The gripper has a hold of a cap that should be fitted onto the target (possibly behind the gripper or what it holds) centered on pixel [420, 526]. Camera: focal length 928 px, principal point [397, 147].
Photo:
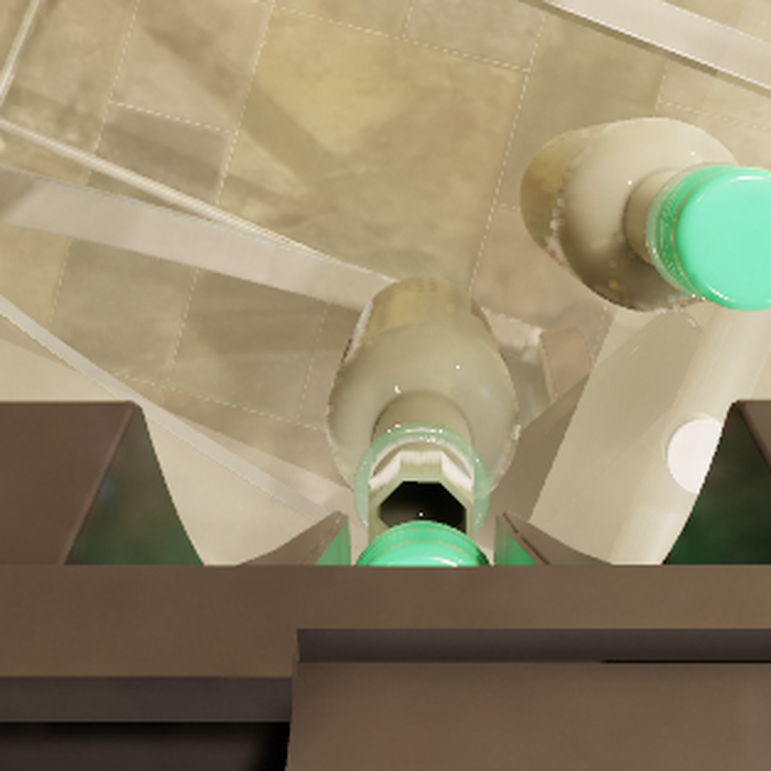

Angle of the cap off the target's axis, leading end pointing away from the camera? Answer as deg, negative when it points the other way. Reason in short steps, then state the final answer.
Leading end at [422, 602]
10 mm back along its center line: [423, 622]
If it were straight, that would be at [422, 633]
The difference has a component of 10.9 px toward the camera
At about 6.51 px/mm, that's 10.9 / 6.51 = 1.7 mm
Its back end leans asin(1.7 / 10) = 10° that way, so its leading end points away from the camera
=> 10

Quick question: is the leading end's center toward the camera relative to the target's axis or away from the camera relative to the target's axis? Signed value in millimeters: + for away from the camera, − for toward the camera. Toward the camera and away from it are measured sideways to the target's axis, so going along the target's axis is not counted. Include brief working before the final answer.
Leading end at [422, 602], target at [420, 526]
Gap along the axis ≈ 10.9 mm
Pushed straight on, it lands at [423, 573]
Its miss has a component of 46.3 px away from the camera
Scale that way ≈ 5.68 px/mm
Offset = 46.3 / 5.68 = 8.2 mm
=> 8.2

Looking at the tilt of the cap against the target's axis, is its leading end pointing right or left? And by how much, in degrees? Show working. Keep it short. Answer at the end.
Leading end at [422, 602]
10 mm back along its center line: [423, 622]
If it were straight, that would be at [422, 633]
The difference has a component of 0.9 px right
At about 6.48 px/mm, that's 0.9 / 6.48 = 0.1 mm
Its back end leans asin(0.1 / 10) = 1° that way, so its leading end points left
=> left, 1 degree
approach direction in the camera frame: [0.03, 0.01, 1.00]
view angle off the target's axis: 22 degrees
